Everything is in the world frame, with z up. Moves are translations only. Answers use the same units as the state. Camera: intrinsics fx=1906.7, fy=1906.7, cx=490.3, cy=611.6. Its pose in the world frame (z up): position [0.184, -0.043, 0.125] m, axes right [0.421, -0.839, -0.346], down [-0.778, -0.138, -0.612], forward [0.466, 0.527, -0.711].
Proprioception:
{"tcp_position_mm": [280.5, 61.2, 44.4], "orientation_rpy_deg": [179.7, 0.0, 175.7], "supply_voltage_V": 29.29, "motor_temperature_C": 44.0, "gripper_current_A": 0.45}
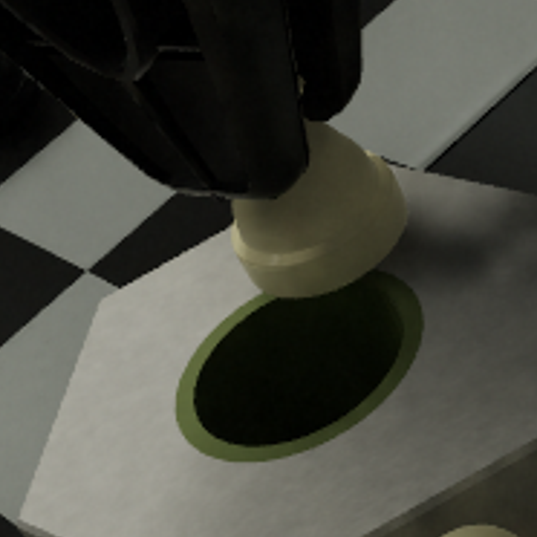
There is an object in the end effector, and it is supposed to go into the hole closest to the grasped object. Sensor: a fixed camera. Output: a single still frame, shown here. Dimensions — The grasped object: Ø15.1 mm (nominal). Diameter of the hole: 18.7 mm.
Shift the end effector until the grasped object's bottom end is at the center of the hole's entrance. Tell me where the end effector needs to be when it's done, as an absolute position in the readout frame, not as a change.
[266.4, 56.2, 44.4]
